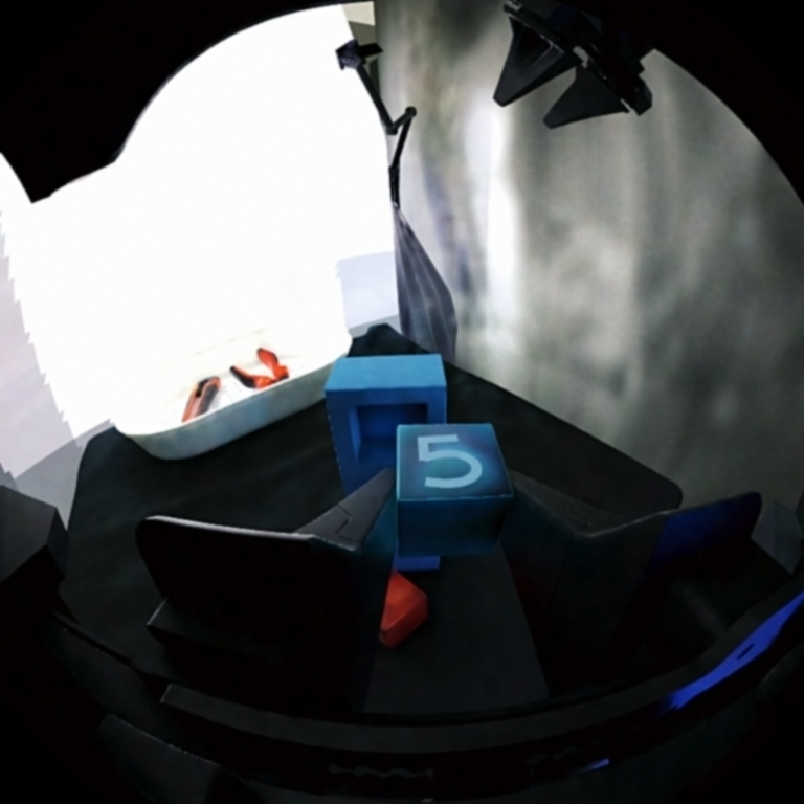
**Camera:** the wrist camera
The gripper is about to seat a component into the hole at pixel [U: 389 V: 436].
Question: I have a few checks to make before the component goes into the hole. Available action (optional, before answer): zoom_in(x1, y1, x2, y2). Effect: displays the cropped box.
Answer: zoom_in(310, 270, 620, 580)
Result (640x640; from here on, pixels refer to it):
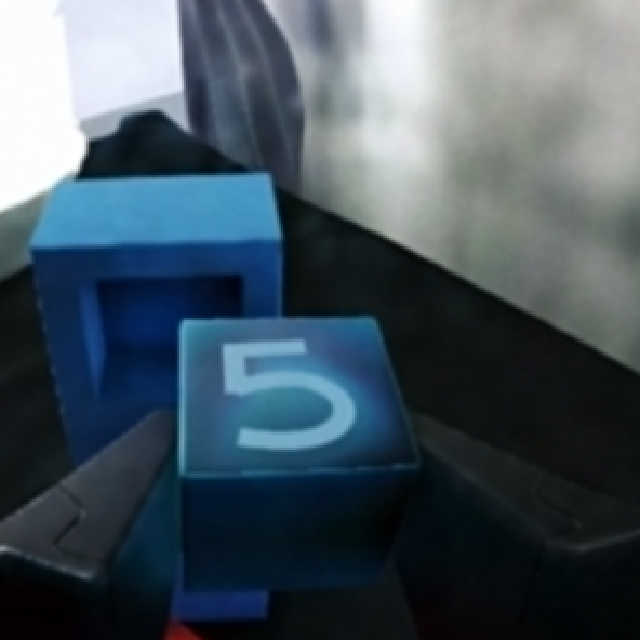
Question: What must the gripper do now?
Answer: Tilt the component's rear end 4° to the near side, pivoting on its leading end. Roll it 2° counterclockwise, as seen from its rear end. Move the component 19.6 mm left and 11.0 mm to the far side. Then push it straight in.
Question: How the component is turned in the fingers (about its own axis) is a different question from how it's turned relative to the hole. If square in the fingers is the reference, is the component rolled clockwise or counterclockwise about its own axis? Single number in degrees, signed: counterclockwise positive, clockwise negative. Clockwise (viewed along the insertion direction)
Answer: -1
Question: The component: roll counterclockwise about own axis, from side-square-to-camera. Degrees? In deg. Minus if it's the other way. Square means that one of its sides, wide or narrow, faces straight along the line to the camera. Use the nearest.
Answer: -10
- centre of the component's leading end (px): [273, 387]
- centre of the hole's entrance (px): [165, 343]
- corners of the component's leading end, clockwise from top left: [180, 317], [375, 315], [348, 443], [183, 447]
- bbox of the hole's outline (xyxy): [76, 274, 244, 403]
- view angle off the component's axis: 45°
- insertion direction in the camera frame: [0.02, -0.52, 0.85]
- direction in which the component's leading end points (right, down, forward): [-0.01, -0.58, 0.82]
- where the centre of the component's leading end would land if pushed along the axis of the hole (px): [262, 297]
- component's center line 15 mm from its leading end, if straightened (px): [280, 452]
